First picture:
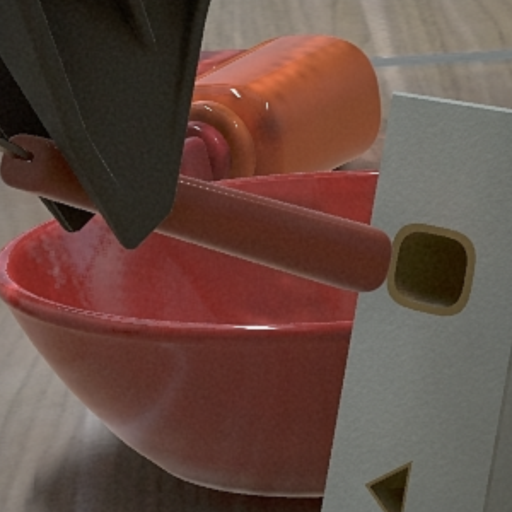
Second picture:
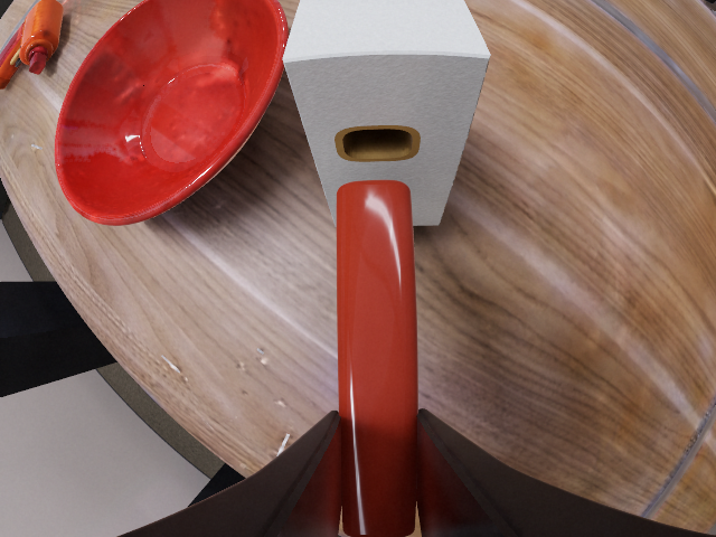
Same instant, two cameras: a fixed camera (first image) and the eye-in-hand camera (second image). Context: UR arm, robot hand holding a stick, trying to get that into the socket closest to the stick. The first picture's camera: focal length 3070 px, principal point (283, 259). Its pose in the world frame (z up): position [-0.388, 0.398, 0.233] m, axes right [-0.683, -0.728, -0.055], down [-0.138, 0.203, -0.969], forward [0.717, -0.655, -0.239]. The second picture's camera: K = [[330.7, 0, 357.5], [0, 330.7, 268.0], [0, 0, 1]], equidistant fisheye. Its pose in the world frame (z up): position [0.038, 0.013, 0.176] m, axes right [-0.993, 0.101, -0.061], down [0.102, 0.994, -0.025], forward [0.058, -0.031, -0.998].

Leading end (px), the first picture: (365, 260)
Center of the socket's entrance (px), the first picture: (430, 269)
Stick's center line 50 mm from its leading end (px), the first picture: (173, 208)
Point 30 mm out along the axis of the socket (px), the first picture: (316, 254)
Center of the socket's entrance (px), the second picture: (377, 144)
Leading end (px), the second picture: (373, 188)
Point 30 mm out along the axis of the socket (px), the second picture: (380, 233)
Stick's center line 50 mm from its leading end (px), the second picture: (378, 374)
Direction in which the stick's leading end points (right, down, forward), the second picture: [0.00, -0.91, 0.41]
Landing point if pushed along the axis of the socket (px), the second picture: (372, 144)
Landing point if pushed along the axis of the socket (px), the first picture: (425, 268)

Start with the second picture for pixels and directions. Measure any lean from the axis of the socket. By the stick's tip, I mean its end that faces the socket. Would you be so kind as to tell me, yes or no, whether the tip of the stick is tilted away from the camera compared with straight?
Yes

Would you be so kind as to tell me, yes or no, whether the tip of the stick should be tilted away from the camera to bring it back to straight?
No

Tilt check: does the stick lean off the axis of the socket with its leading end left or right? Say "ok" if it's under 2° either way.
ok
